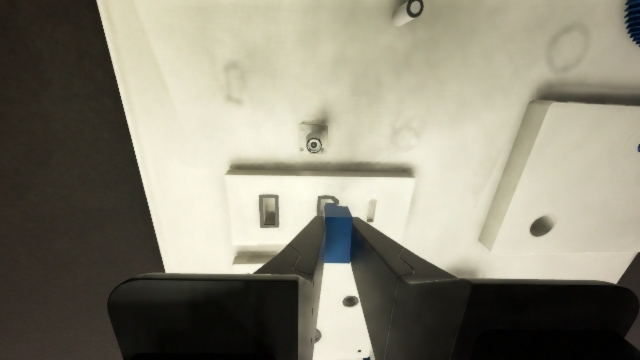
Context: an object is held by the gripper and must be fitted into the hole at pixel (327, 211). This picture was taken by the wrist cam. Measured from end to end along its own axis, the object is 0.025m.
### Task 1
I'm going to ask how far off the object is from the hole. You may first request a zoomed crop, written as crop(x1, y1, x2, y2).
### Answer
crop(250, 130, 410, 290)
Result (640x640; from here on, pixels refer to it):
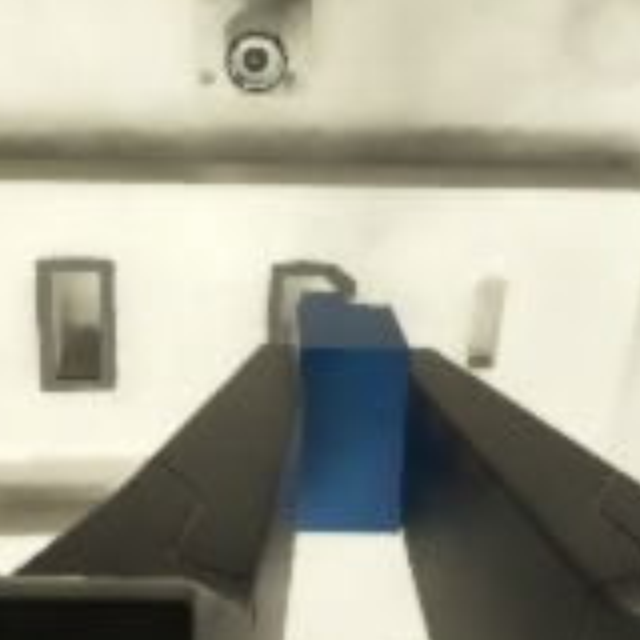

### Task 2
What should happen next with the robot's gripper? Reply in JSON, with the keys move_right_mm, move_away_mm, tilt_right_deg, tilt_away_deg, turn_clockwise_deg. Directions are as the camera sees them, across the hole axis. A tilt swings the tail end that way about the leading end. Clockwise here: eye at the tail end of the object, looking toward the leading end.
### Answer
{"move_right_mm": -2.2, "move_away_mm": 10.5, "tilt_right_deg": 1, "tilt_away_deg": 12, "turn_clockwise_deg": 0}

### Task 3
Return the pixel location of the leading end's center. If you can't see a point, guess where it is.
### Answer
[332, 355]

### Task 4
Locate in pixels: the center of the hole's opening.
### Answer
[310, 327]

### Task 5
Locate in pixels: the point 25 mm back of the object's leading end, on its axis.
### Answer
[350, 441]

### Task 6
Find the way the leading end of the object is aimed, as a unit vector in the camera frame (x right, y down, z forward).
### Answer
[-0.02, -0.21, 0.98]

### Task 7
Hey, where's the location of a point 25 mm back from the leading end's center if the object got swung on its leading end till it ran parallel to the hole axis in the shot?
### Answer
[364, 480]

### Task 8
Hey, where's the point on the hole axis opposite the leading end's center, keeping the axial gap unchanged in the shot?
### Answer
[331, 423]

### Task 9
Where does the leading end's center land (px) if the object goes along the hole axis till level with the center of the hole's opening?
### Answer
[310, 267]
